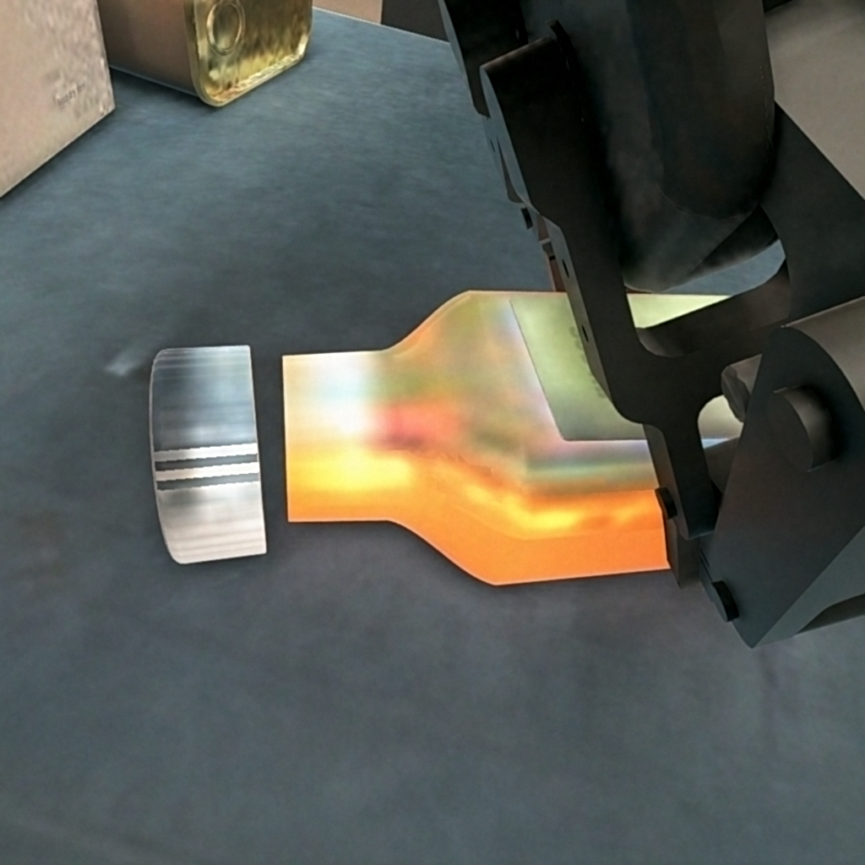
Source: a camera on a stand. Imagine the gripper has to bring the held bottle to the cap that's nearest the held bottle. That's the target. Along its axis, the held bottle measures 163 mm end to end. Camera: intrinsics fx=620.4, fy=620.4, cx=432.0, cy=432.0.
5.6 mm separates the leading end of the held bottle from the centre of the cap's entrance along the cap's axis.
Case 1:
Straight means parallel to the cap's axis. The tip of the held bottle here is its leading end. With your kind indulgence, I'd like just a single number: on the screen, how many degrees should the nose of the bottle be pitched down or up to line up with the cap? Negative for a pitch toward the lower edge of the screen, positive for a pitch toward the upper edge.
-3°
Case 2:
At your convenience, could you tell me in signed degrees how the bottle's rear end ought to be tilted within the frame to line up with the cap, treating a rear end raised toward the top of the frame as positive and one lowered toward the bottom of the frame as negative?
+3°
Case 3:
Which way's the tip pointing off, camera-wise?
Away from the camera.
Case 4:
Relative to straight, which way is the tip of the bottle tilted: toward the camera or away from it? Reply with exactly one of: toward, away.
away
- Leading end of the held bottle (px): x=285, y=438
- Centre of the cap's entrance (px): x=257, y=449
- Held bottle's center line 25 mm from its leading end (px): x=407, y=434
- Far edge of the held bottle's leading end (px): x=285, y=439
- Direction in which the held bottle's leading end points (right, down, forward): [-0.97, 0.03, -0.23]
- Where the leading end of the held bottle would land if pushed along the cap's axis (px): x=256, y=441
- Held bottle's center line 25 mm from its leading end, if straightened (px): x=406, y=429
